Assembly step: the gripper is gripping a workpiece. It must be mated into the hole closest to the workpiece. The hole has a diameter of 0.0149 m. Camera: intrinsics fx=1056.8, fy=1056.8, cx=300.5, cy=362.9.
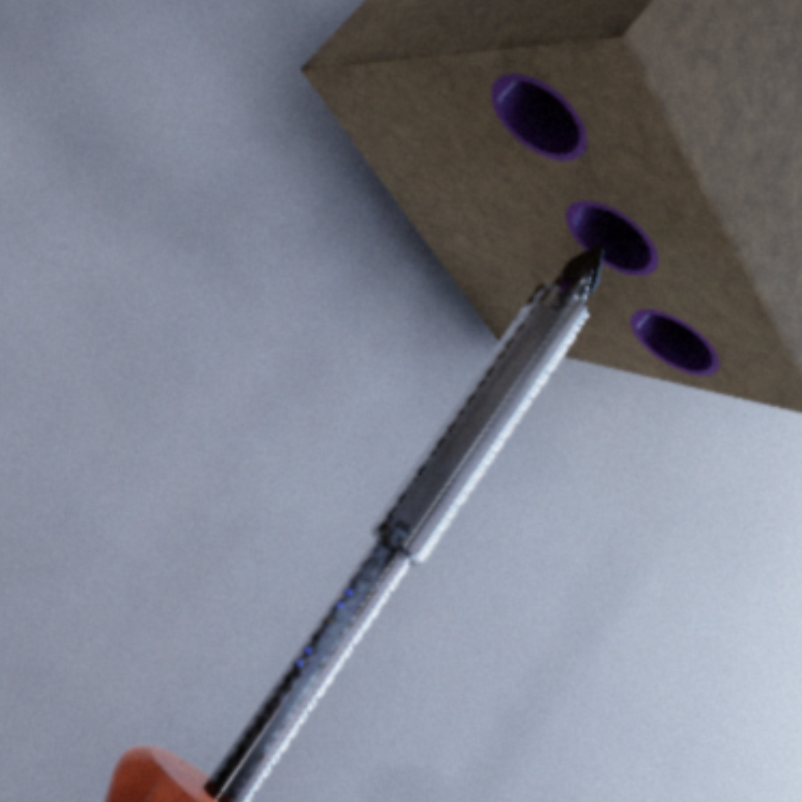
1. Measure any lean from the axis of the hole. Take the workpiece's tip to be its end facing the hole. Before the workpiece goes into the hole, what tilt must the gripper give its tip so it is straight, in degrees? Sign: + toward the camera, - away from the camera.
-2°
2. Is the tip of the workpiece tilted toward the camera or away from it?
toward
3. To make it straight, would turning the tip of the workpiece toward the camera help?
No
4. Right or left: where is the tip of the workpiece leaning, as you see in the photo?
left
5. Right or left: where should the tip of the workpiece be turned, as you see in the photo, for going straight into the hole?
right
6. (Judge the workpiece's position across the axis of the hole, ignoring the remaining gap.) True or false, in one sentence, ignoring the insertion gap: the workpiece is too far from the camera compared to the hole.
False, it is not too far from the camera.
